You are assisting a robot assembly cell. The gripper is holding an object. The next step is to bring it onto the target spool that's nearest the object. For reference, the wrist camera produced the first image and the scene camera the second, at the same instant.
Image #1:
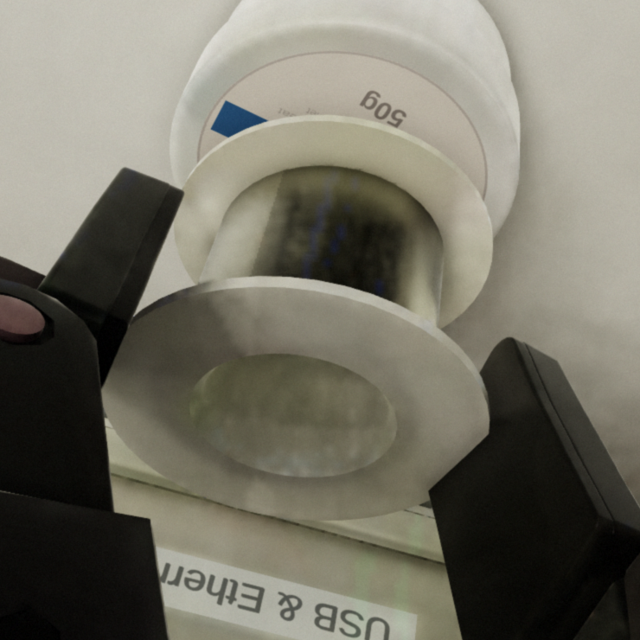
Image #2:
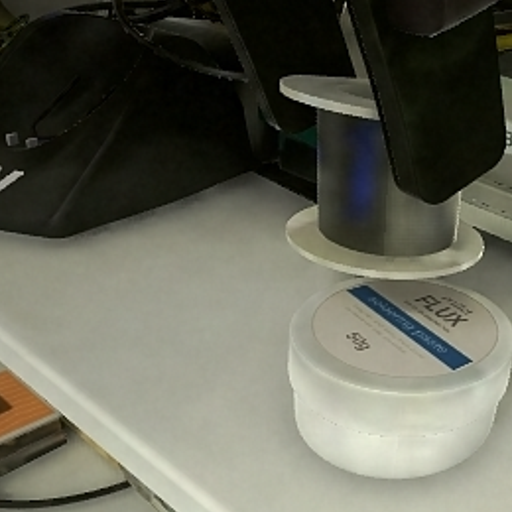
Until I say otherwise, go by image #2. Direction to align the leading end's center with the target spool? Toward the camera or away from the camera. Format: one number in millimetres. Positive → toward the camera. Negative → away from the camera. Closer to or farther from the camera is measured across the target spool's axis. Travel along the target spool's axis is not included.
-7.2
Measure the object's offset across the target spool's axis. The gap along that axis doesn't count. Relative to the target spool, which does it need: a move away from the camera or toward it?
away
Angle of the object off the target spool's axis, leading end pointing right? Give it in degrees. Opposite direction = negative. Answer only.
0
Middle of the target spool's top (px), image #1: [339, 180]
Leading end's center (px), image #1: [332, 243]
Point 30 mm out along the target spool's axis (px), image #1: [308, 300]
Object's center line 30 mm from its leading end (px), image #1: [296, 409]
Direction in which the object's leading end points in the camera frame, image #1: [0.10, -0.70, 0.71]
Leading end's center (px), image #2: [388, 236]
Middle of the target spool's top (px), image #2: [409, 321]
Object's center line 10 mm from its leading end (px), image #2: [392, 196]
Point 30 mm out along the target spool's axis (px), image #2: [420, 219]
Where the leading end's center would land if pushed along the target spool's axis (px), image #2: [380, 335]
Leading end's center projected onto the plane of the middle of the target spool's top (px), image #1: [359, 133]
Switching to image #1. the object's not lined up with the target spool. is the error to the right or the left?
to the right
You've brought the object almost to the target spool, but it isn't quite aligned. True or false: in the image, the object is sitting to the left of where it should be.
False
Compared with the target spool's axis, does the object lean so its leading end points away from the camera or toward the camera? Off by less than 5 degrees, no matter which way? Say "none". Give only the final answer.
none
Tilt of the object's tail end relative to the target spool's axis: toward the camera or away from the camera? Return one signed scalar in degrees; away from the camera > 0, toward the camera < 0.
1
